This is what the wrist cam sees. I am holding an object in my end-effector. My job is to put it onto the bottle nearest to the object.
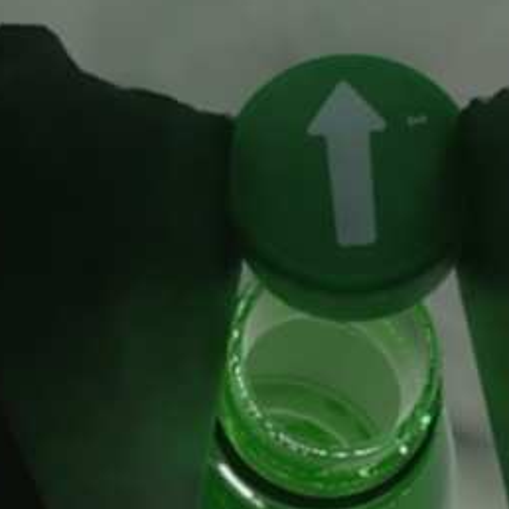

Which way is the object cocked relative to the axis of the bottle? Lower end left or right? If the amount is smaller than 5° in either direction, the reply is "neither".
right
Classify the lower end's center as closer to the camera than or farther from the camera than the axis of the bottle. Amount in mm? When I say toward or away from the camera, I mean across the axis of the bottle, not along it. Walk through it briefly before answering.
Lower end at (351,201), bottle at (336,346)
Gap along the axis ≈ 3.6 mm
Pushed straight on, it lands at (347,215)
Its miss has a component of 127.3 px farther from the camera
Scale that way ≈ 7.64 px/mm
Offset = 127.3 / 7.64 = 16.7 mm
So: 16.7 mm farther
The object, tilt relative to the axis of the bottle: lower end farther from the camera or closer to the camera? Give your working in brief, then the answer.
Lower end at (351,201)
10 mm back along its center line: (350,170)
If it were straight, that would be at (363,160)
The difference has a component of 12.4 px closer to the camera
At about 7.43 px/mm, that's 12.4 / 7.43 = 1.7 mm
Its upper end leans asin(1.7 / 10) = 10° that way, so its lower end points farther from the camera
So: farther
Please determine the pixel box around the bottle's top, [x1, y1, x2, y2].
[229, 248, 441, 460]
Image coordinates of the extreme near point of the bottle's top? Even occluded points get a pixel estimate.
(302,455)
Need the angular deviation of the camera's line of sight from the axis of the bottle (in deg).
20
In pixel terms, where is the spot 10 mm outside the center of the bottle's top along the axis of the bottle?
(348,315)
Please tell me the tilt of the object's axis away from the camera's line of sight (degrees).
21
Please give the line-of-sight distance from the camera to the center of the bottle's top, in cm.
10.1 cm
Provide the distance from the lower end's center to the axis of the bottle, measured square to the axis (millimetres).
17.1
